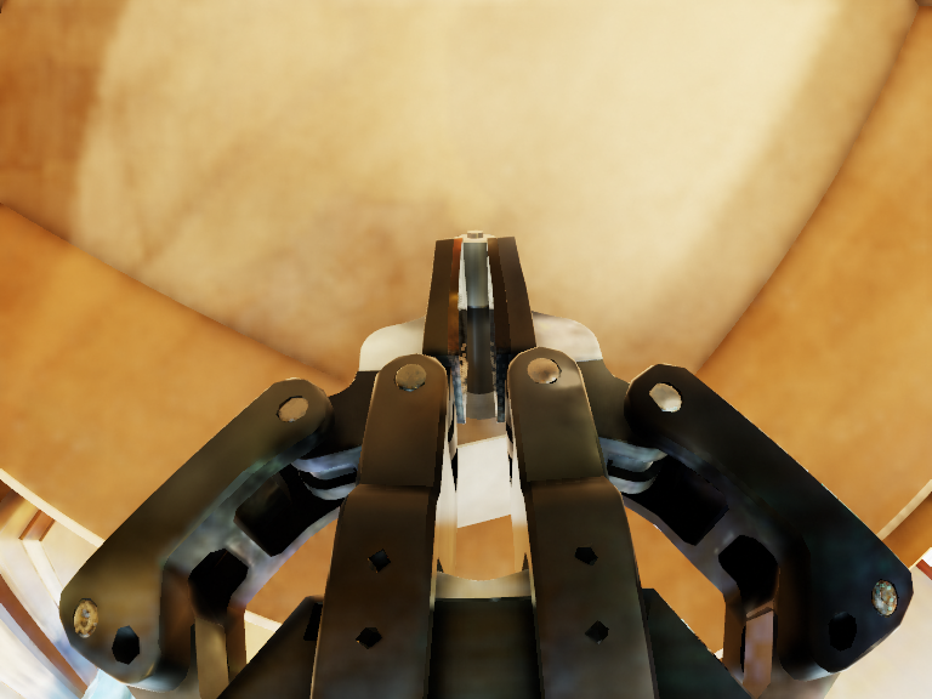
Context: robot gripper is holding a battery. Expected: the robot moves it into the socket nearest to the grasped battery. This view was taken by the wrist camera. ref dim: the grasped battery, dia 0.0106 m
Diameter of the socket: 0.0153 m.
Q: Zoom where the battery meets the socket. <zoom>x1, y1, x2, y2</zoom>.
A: <zoom>340, 230, 580, 470</zoom>
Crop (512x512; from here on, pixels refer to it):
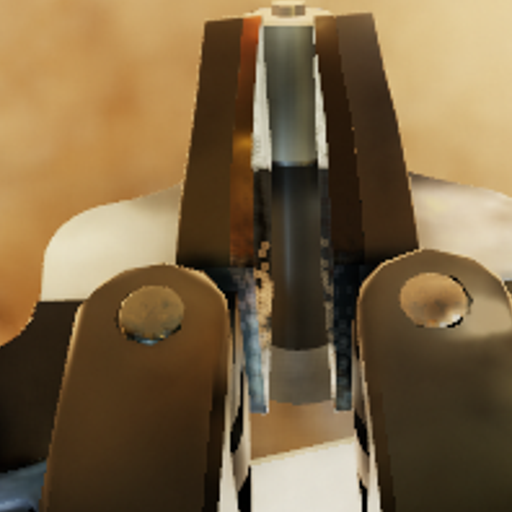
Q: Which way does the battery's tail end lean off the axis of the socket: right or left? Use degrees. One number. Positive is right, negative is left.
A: 1
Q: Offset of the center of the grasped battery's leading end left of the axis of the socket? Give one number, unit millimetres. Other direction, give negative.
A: 0.4
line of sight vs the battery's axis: 56°
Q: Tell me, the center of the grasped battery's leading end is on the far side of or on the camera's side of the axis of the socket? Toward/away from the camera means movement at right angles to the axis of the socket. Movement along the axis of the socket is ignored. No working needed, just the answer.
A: far side
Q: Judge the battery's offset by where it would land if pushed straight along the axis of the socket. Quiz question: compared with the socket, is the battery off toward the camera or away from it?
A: Away from it
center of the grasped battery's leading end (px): (299, 333)
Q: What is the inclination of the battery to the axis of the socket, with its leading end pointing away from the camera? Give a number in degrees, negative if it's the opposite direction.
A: 0
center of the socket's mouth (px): (304, 368)
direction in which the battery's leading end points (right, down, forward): [0.04, 0.87, 0.48]
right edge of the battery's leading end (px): (339, 332)
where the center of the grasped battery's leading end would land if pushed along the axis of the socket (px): (300, 357)
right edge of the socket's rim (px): (362, 366)
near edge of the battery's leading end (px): (300, 356)
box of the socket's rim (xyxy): [246, 336, 362, 404]
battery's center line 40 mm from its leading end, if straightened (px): (286, 38)
